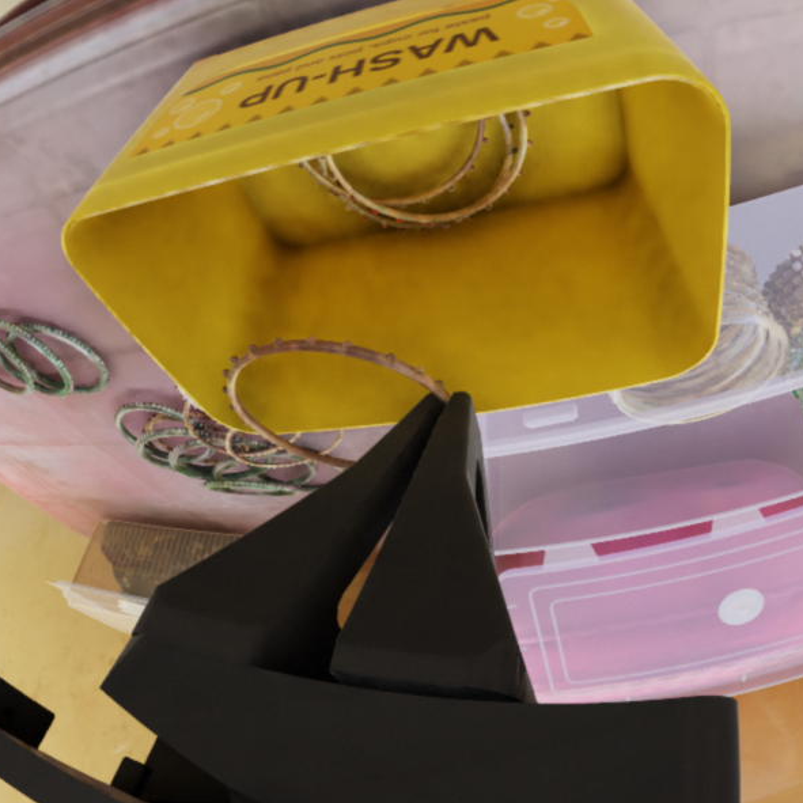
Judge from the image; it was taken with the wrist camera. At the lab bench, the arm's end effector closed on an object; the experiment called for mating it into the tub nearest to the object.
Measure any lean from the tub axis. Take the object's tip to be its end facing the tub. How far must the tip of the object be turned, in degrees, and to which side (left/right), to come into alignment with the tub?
6 degrees, left

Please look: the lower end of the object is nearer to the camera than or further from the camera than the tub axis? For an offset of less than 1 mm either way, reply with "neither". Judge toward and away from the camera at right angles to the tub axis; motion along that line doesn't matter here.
further

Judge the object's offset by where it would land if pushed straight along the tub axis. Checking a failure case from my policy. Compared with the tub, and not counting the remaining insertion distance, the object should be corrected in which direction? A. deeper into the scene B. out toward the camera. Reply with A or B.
B

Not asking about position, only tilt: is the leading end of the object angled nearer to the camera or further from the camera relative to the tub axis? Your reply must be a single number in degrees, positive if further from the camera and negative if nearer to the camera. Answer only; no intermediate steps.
0

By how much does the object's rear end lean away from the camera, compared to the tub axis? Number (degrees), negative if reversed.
0

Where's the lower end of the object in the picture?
(342,410)

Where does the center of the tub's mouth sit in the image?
(405,314)

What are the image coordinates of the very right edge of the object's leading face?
(466,431)

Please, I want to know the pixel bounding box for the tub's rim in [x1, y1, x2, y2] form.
[46, 61, 723, 435]

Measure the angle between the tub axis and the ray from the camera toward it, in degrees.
51 deg

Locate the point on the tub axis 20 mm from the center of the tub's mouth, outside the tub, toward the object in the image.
(400,401)

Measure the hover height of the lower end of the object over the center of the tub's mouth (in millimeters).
4.0 mm

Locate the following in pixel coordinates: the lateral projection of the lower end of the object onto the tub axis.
(404,330)

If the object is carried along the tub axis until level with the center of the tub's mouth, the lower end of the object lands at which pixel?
(344,396)

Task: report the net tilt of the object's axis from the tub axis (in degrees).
6 deg
